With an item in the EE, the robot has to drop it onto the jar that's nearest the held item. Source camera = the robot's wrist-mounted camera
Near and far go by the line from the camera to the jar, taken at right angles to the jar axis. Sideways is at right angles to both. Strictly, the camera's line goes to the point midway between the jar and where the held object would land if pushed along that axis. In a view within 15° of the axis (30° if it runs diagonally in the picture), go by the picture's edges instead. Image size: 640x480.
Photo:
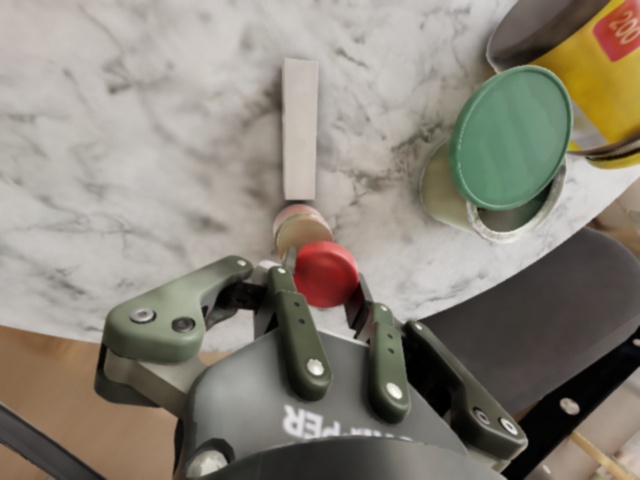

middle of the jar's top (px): (306, 247)
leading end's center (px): (324, 270)
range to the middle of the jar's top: 17.4 cm
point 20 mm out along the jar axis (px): (311, 258)
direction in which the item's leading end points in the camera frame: [0.04, -0.44, 0.89]
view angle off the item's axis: 34°
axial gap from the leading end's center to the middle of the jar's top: 17 mm
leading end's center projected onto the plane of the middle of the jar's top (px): (318, 260)
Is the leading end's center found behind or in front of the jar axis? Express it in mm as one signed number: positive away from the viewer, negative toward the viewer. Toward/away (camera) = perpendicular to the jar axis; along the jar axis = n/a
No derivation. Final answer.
13
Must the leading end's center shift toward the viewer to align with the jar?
yes
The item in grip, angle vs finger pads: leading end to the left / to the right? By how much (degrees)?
1° right
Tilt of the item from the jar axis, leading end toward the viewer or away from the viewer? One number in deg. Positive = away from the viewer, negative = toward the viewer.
-1
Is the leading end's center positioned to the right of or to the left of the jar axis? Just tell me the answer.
right
